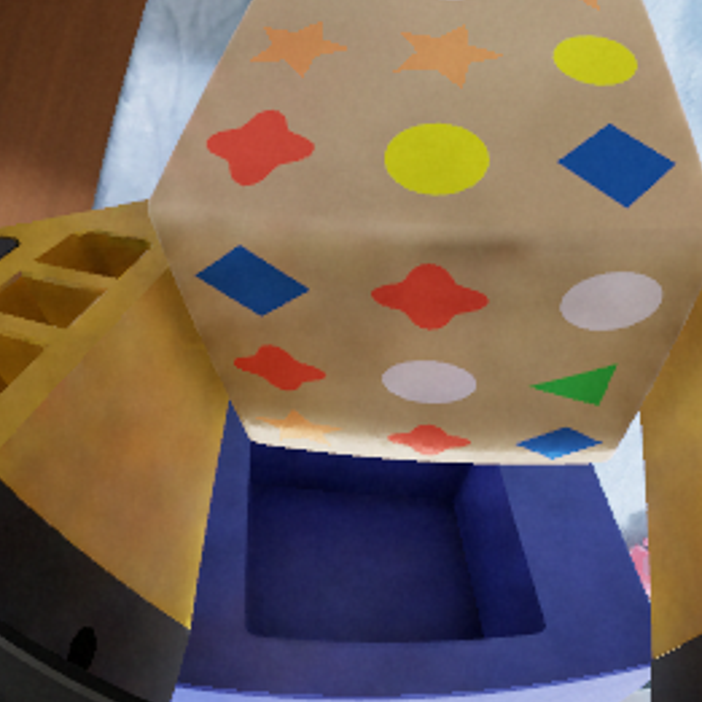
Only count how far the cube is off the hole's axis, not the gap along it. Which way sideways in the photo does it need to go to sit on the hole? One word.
right
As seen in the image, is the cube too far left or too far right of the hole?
Too far left
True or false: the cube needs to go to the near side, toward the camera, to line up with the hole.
True
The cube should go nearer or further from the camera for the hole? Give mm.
Nearer, 6 mm.
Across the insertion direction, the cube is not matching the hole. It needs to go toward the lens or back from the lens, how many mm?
Toward the lens, 6 mm.
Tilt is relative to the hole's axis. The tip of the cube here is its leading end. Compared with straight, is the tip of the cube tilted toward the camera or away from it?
The tip is tilted 20° away from the camera.
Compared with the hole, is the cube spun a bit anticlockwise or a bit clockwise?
clockwise
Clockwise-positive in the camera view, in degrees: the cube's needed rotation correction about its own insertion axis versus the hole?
-10°
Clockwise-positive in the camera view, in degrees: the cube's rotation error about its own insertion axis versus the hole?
10°
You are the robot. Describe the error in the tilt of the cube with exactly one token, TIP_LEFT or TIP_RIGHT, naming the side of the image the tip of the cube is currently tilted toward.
TIP_RIGHT
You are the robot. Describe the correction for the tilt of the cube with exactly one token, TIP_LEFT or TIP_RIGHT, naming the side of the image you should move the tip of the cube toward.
TIP_LEFT
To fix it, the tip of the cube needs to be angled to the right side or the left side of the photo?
It needs to be angled to the left side.
